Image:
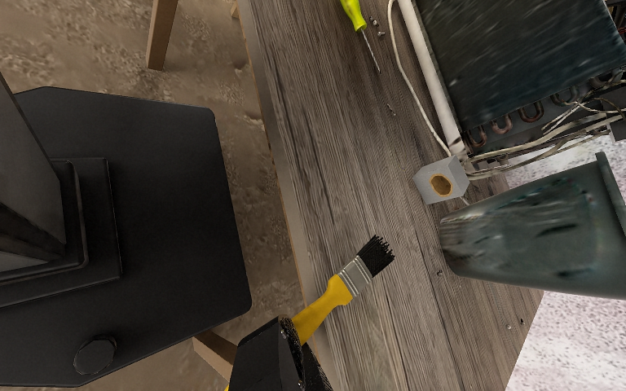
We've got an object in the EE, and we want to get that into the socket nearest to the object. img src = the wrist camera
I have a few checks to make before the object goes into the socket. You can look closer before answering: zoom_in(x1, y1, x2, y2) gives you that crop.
zoom_in(270, 160, 490, 380)
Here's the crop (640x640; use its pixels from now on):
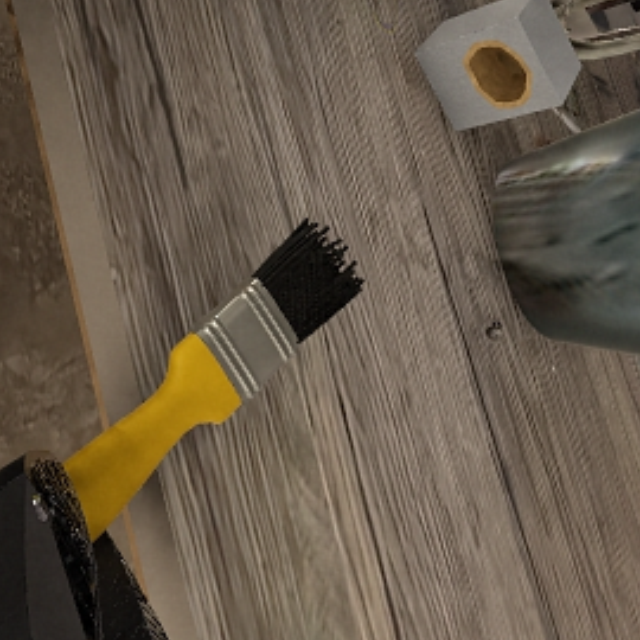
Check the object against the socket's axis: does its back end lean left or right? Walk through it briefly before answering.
Leading end at (335, 251)
50 mm back along its center line: (231, 352)
If it were straight, that would be at (259, 353)
The difference has a component of 32.4 px left
At about 3.52 px/mm, that's 32.4 / 3.52 = 9.2 mm
Its back end leans asin(9.2 / 50) = 11° that way, so its leading end points right
Answer: Left
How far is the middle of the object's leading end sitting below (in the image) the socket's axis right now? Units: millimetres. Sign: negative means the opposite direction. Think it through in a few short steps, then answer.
Leading end at (335, 251), socket at (499, 73)
Gap along the axis ≈ 176.0 mm
Pushed straight in, it lands at (488, 47)
Its miss has a component of 22.5 px toward the top of the picture
Scale that way ≈ 1.86 px/mm
Offset = 22.5 / 1.86 = 12.1 mm
Answer: -12.1
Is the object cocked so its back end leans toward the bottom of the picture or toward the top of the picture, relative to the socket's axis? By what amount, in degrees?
Down, 10 degrees
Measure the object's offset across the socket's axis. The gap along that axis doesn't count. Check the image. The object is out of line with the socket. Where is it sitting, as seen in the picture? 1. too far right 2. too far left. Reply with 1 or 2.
2
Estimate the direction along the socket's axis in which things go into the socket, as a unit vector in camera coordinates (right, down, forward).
[0.62, -0.43, 0.65]
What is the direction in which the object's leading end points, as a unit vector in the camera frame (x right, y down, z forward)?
[0.74, -0.51, 0.44]
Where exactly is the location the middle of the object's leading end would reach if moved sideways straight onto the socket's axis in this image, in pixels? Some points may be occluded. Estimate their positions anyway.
(352, 289)
